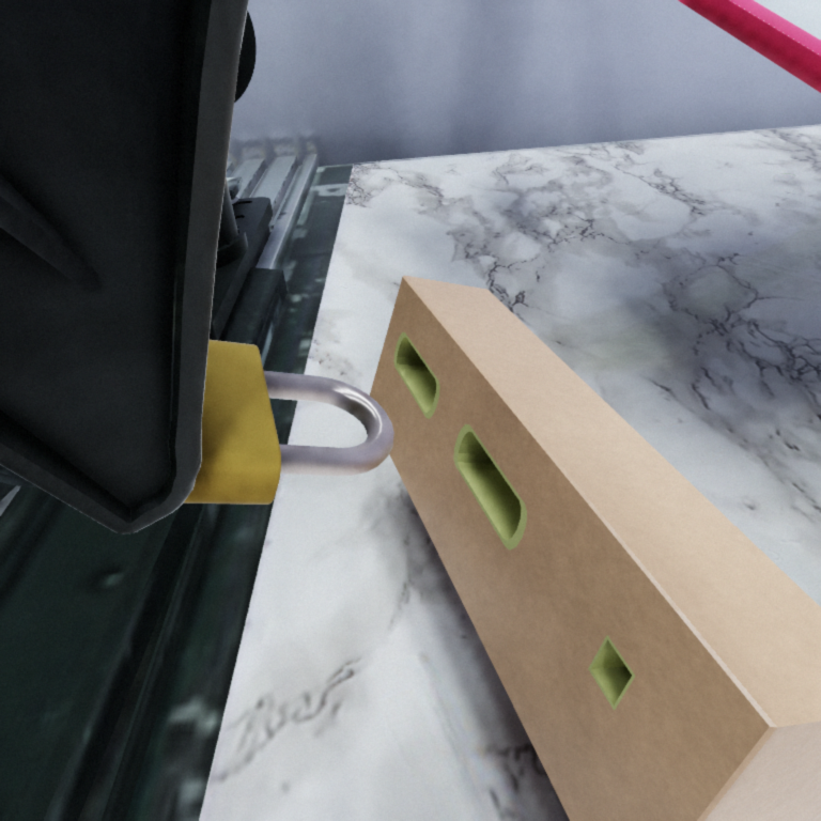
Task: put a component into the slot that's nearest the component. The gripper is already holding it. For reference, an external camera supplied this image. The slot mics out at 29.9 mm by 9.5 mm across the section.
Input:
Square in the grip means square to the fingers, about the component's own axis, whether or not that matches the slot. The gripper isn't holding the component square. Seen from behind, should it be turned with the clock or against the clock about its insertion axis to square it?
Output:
It should be turned against the clock.

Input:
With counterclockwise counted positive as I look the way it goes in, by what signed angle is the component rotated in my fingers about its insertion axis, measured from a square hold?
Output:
-7°

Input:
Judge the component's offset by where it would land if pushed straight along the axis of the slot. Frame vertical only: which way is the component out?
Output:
Toward the top

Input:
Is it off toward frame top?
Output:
Yes

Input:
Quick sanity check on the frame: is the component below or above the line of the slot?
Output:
Above

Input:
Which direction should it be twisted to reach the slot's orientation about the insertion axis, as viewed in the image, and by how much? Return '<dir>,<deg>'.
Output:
counterclockwise,8

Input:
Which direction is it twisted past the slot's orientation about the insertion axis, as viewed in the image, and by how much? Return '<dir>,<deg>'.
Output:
clockwise,8

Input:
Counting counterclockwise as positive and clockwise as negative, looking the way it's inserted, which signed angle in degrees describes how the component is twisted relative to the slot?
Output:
-8°

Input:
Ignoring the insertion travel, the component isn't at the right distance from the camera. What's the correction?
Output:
Move it farther from the camera.

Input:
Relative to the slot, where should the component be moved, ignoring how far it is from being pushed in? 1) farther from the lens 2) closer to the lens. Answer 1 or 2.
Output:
1

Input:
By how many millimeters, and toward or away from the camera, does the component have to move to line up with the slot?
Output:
5.9 mm away from the camera.
